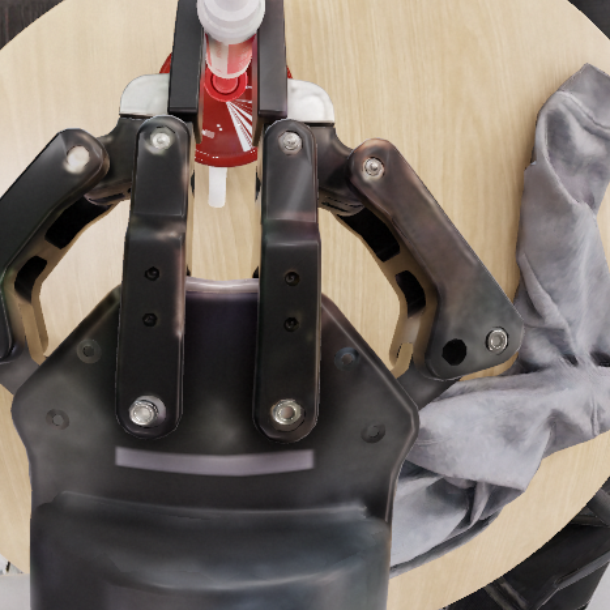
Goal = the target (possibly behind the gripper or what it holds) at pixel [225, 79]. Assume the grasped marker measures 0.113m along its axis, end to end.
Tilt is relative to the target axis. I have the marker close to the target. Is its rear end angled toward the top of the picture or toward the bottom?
Top

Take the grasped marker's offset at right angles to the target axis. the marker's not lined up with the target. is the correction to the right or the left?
to the left

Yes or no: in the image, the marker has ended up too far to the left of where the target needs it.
No

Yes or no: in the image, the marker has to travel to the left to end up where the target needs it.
Yes

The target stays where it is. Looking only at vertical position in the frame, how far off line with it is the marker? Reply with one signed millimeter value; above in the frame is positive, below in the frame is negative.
+9.1 mm

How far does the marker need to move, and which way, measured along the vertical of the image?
9.1 mm toward the bottom
